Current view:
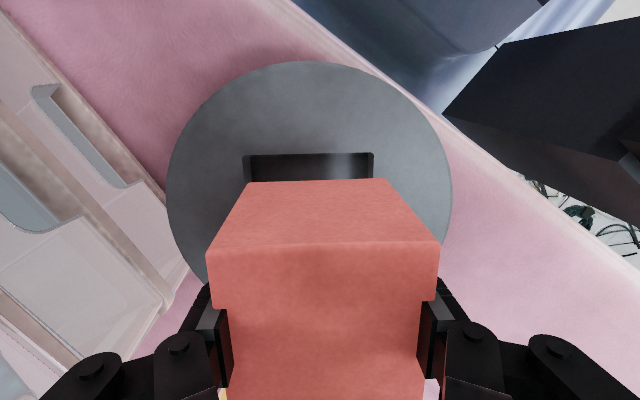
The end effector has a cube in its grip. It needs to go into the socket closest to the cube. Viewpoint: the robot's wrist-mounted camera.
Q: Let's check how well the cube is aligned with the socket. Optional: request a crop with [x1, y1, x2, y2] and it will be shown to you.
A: [120, 70, 450, 400]
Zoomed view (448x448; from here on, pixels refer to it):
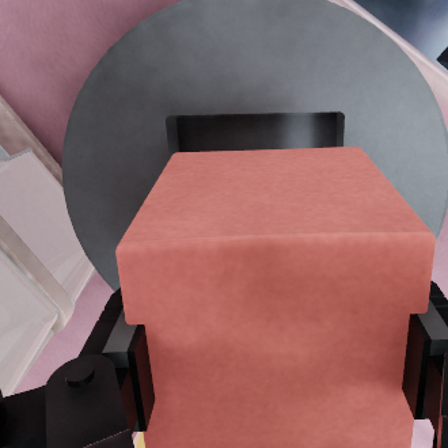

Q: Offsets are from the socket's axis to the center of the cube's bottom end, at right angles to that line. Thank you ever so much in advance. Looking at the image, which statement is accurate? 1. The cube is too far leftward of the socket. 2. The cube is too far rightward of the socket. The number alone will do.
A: 2

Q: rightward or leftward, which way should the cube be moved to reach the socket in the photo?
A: leftward
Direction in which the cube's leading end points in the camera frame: [-0.04, -0.34, 0.94]
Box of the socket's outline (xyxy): [164, 111, 345, 272]

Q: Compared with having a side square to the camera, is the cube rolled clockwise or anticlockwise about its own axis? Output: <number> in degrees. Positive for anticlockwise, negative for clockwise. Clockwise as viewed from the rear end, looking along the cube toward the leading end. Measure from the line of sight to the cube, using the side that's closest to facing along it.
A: -2
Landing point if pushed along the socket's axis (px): (269, 206)

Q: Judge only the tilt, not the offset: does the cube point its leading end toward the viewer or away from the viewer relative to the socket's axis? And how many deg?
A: Away, 1°
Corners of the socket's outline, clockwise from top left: (164, 115), (345, 111), (338, 269), (181, 272)

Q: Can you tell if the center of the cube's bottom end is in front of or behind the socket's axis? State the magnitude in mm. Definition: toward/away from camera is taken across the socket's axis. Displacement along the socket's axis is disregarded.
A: Behind, 4.1 mm

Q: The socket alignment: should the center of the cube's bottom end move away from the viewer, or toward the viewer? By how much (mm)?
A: Toward, 4.1 mm
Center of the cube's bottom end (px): (269, 234)
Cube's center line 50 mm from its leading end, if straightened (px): (269, 320)
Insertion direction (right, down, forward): [-0.01, -0.35, 0.94]
